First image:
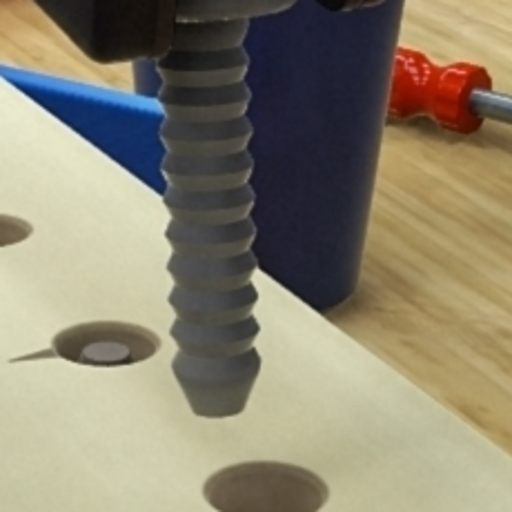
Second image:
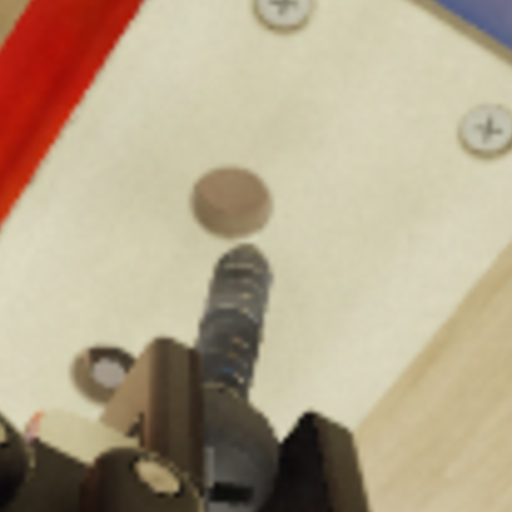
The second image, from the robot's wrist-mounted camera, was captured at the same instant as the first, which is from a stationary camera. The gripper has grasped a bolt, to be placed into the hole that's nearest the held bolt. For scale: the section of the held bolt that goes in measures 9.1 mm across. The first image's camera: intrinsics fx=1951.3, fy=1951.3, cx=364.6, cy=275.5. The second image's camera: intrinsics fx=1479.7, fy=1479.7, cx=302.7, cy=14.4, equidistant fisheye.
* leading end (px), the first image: (218, 408)
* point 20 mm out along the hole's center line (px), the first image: (272, 315)
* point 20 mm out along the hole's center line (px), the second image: (220, 266)
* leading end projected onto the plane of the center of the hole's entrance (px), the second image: (251, 227)
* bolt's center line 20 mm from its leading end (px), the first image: (209, 218)
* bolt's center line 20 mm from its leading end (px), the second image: (228, 339)
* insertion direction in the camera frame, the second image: [0.04, -0.34, 0.94]
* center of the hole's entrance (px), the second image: (231, 204)
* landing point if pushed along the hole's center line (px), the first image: (216, 492)
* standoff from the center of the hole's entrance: 9.8 mm
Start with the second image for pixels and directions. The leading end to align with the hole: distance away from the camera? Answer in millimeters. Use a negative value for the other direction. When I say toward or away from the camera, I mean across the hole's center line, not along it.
-3.6
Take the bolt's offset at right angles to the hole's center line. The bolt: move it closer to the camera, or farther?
Closer
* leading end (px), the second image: (247, 257)
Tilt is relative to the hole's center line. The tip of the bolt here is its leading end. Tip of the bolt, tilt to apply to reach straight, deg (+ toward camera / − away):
-7°
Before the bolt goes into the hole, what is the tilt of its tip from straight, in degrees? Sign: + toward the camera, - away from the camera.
+7°
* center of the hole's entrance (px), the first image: (266, 490)
